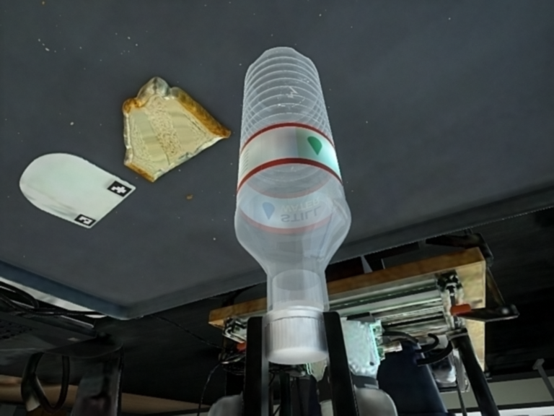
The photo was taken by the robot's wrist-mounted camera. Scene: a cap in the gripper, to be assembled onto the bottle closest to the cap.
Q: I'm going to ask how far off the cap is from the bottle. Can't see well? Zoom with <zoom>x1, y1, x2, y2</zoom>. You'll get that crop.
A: <zoom>230, 280, 340, 390</zoom>
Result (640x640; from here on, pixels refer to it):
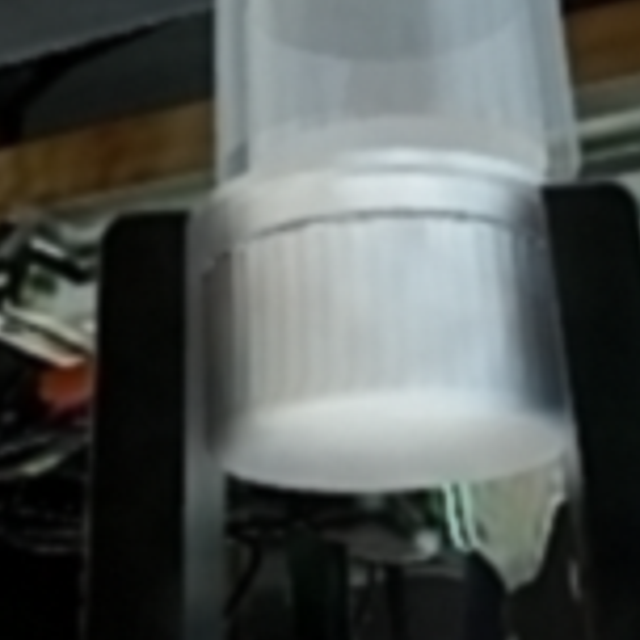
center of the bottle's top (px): [397, 174]
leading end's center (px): [375, 210]
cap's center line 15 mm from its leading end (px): [390, 432]
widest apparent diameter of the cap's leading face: 373 px
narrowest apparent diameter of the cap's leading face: 125 px
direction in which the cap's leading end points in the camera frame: [-0.03, -0.79, 0.61]
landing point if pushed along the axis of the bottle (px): [373, 175]

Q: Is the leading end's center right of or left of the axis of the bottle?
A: left

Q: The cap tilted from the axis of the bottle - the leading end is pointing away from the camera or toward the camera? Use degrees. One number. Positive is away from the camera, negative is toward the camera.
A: -1

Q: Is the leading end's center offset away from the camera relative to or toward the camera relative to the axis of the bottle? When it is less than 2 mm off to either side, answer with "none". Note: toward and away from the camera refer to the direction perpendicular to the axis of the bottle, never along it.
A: none
